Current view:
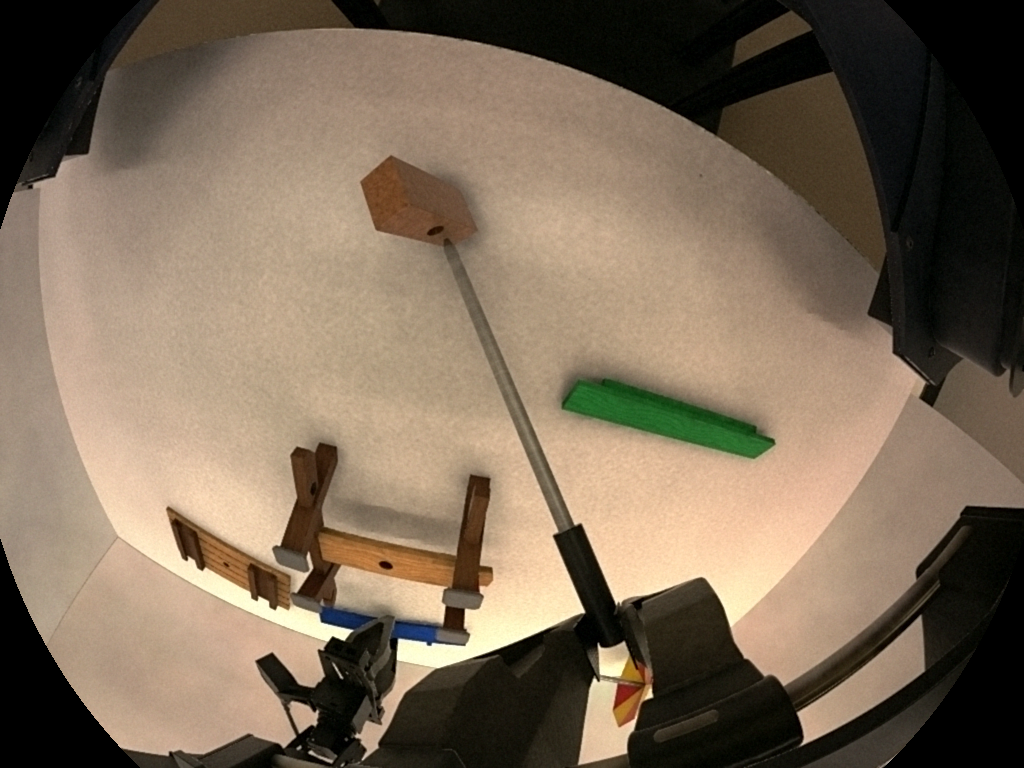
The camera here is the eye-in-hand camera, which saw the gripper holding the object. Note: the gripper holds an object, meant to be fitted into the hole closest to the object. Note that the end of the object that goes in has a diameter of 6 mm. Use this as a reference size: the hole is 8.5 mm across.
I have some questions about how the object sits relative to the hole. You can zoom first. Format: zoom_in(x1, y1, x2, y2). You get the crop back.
zoom_in(390, 200, 490, 300)
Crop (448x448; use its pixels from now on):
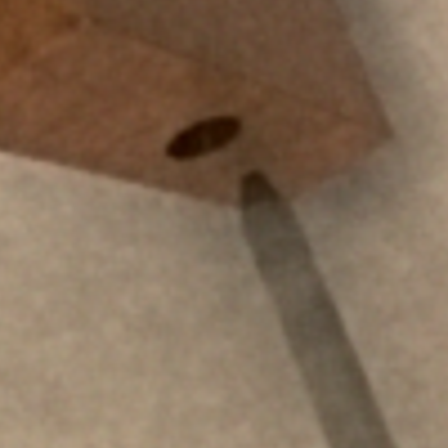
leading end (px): (250, 178)
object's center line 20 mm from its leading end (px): (304, 306)
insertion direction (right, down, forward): [-0.38, -0.92, -0.02]
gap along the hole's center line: 2.3 mm
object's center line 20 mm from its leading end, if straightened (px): (316, 337)
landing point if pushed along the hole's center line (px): (243, 161)
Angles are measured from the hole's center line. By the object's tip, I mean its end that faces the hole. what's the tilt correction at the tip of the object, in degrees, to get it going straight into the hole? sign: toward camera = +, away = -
+21°
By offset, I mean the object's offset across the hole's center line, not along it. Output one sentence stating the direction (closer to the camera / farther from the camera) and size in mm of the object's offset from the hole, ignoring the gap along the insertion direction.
The object is 9.4 mm farther from the camera.
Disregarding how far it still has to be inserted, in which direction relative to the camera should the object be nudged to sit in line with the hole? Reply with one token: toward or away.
toward
